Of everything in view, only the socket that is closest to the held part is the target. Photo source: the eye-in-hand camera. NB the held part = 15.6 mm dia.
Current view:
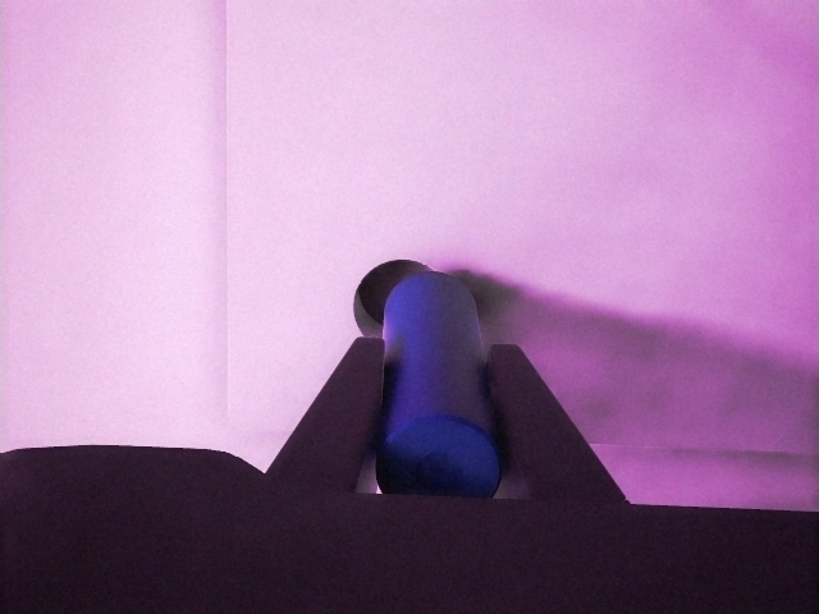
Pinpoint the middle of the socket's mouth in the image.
[402, 307]
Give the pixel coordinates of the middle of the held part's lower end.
[430, 313]
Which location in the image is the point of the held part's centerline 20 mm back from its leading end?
[433, 366]
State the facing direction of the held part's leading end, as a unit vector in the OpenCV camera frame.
[0.00, -0.39, 0.92]
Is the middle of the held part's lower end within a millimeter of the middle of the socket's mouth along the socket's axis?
No
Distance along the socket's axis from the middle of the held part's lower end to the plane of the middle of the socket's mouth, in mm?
5 mm
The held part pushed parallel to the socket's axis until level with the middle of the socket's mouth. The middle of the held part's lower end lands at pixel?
[429, 305]
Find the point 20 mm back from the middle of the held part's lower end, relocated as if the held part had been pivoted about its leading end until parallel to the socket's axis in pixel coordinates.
[433, 350]
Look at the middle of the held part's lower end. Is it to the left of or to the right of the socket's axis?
Right
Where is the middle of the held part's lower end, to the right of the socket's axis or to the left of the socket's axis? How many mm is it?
5 mm right
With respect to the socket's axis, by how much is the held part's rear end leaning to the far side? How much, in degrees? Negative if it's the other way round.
7
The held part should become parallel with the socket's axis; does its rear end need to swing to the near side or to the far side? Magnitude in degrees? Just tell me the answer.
7 deg to the near side
